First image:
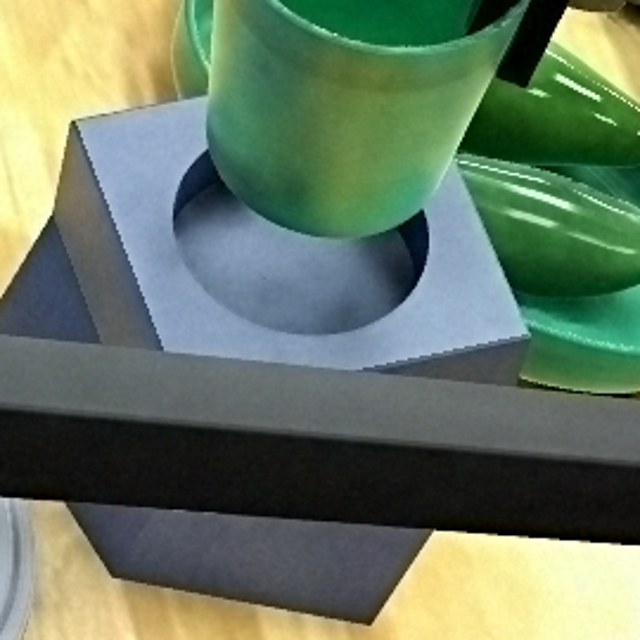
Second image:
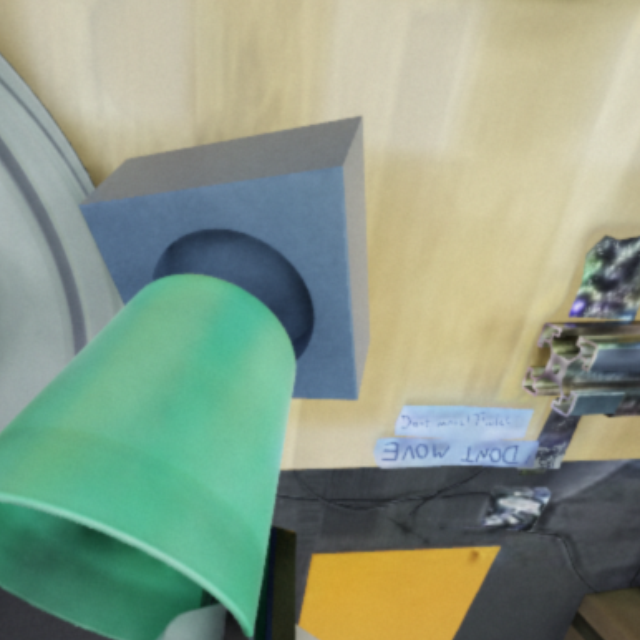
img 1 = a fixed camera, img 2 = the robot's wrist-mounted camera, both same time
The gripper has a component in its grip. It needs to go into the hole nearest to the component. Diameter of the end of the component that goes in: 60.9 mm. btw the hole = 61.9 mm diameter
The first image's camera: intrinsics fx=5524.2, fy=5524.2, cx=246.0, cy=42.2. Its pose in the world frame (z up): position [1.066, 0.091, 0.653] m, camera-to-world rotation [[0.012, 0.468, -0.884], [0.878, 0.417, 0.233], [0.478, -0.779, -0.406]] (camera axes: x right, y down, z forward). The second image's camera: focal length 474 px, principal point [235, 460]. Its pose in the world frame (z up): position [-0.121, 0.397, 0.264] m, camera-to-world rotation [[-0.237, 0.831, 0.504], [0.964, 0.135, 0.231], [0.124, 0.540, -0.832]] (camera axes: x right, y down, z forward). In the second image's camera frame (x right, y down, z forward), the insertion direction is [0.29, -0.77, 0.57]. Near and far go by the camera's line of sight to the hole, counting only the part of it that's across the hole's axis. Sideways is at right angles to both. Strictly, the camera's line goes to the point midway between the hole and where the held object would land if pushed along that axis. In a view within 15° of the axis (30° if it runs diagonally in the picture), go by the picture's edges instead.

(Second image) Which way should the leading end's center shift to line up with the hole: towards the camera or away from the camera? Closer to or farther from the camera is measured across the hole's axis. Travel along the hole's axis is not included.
away

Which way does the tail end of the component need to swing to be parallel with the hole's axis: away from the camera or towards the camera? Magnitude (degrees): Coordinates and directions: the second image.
0°

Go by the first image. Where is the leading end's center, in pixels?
[325, 143]

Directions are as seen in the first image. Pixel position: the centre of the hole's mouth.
[301, 227]

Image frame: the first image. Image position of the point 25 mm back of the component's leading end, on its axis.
[342, 79]

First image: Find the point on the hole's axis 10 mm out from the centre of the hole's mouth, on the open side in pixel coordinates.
[307, 203]

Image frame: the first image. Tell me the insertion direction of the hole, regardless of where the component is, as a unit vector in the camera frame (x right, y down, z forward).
[-0.14, 0.60, 0.79]

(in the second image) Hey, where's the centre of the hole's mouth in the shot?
[230, 313]

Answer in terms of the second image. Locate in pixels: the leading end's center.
[210, 353]

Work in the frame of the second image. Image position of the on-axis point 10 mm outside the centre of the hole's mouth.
[222, 329]

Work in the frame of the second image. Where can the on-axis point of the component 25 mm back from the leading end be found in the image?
[183, 406]

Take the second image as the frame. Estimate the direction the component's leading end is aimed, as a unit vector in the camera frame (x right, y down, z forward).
[0.28, -0.76, 0.58]

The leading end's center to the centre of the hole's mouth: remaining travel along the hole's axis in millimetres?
28.1 mm

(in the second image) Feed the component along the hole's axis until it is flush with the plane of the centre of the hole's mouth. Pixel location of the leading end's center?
[235, 303]

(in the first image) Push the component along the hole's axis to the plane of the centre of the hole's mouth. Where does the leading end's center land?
[307, 212]
